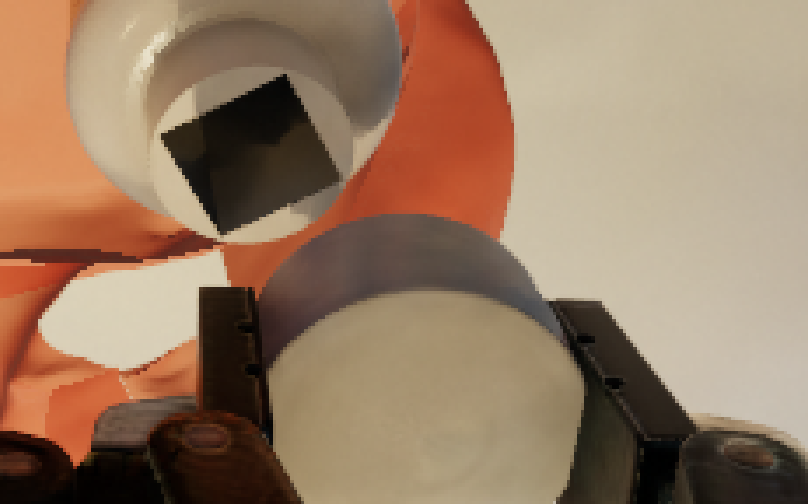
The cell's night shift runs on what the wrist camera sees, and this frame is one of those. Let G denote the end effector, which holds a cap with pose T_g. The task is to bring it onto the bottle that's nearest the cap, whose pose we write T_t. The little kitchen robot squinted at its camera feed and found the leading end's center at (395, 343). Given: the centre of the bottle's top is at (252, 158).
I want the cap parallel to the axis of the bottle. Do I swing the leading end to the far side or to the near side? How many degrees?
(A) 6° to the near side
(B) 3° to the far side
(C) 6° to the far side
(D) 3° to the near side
A

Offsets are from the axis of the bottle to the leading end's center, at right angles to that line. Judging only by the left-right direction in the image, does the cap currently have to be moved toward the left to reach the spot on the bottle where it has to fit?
Yes

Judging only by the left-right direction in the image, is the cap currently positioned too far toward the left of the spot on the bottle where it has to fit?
No

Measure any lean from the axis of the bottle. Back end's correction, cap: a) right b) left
a

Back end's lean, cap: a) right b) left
b

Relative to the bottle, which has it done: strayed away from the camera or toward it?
away

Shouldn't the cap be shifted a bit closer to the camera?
Yes

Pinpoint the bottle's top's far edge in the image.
(278, 239)

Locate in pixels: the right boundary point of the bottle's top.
(353, 128)

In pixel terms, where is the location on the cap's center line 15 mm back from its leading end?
(412, 413)

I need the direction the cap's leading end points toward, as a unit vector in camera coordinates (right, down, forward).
[0.05, -0.43, 0.90]

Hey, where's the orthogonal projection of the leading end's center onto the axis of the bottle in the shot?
(288, 304)

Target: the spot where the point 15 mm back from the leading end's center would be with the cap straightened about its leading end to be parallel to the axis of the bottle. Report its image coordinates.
(422, 422)

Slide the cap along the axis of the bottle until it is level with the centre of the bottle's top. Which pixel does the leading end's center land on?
(343, 193)
